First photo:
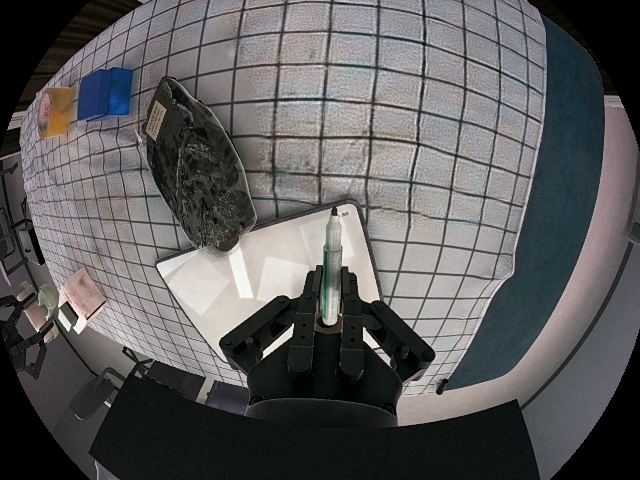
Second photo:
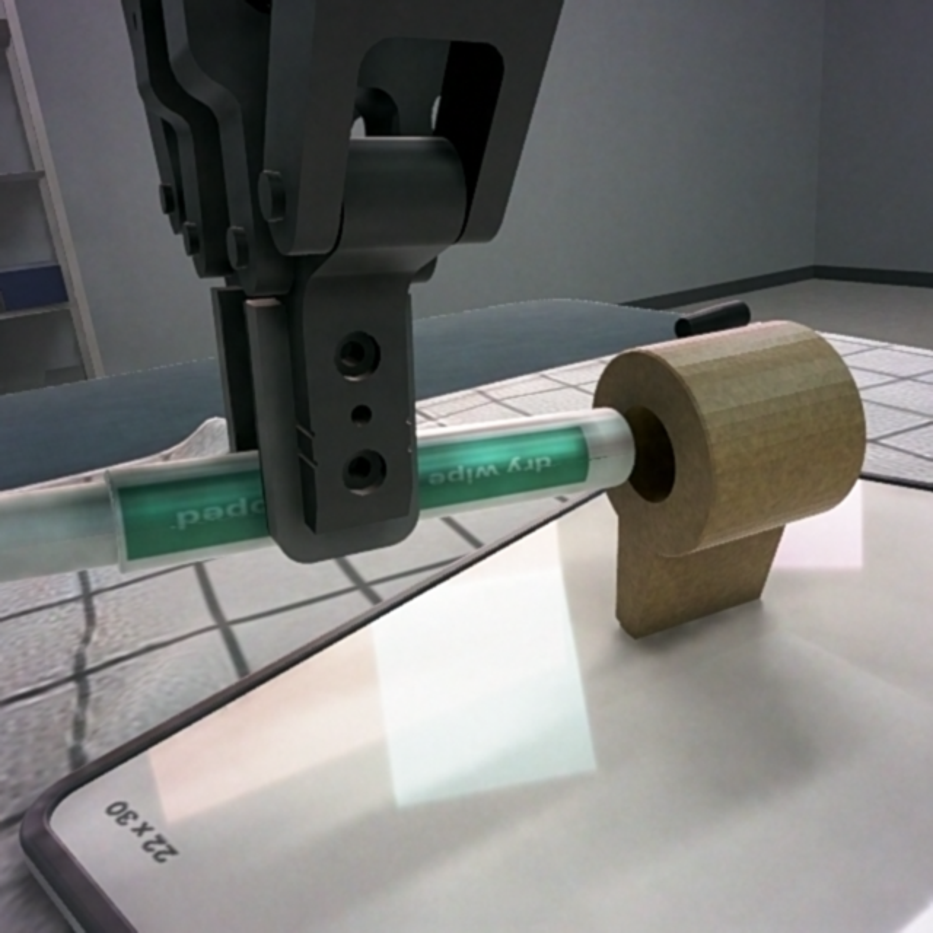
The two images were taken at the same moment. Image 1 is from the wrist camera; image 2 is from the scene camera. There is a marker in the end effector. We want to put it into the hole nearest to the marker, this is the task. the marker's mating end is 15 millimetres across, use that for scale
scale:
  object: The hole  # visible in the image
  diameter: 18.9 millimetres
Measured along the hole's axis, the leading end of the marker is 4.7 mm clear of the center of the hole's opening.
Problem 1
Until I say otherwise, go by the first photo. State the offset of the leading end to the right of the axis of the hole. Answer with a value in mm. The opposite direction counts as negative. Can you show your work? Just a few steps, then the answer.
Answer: Leading end at (329, 320), hole at (325, 321)
Gap along the axis ≈ 4.7 mm
Pushed straight in, it lands at (329, 323)
Its miss has a component of 3.5 px to the right
Scale that way ≈ 0.96 px/mm
Offset = 3.5 / 0.96 = 3.6 mm
Answer: 3.6

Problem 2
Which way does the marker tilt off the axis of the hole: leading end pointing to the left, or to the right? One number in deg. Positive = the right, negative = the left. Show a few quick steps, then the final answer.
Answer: Leading end at (329, 320)
50 mm back along its center line: (331, 284)
If it were straight, that would be at (336, 281)
The difference has a component of 4.0 px to the left
At about 1.12 px/mm, that's 4.0 / 1.12 = 3.6 mm
Its rear end leans asin(3.6 / 50) = 4° that way, so its leading end points to the right
Answer: 4

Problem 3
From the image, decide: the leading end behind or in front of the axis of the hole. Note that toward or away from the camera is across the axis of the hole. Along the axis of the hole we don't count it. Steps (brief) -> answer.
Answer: The first photo: leading end at (329, 320), hole at (325, 321)
The second photo: leading end at (613, 446), hole at (645, 454)
Let g be the gap along the axis, d the offset away from the first photo's camera, and s the offset to the right in the first photo
s ≈ 3.6 mm
In the first photo it looks 2.2 mm out along the axis: 0.71 g + 0.7 d - 0.01 s = 2.2
In the second photo it looks -3.0 mm across the axis (down is positive): 0.89 d - 0.45 s = -3.0
Solving: g = 4.7 mm, d = -1.6 mm
Answer: in front

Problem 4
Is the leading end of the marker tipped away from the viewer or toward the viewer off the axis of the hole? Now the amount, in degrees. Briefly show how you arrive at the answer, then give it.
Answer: If it were straight, the marker would be seen about 46° from end-on
It's seen about 39° from end-on
Its rear end leans 46 - 39 = 7° toward the viewer, so its leading end points away from the viewer
Answer: 7 degrees away

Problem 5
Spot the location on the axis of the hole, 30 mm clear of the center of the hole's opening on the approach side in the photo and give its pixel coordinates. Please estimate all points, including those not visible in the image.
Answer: (329, 300)

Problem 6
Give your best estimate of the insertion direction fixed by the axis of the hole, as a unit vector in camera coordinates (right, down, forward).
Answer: [-0.09, 0.90, 0.42]

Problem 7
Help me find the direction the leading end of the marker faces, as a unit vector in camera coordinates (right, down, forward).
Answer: [0.00, 0.86, 0.51]

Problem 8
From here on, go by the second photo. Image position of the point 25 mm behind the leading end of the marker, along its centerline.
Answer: (499, 463)

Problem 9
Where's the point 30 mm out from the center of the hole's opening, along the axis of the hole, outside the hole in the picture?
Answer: (502, 489)

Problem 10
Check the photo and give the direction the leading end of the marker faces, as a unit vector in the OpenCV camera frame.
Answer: [0.89, -0.13, 0.44]

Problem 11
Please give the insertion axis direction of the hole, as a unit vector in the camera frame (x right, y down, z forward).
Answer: [0.92, -0.21, 0.34]

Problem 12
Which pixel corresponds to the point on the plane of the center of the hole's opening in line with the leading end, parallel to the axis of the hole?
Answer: (634, 441)
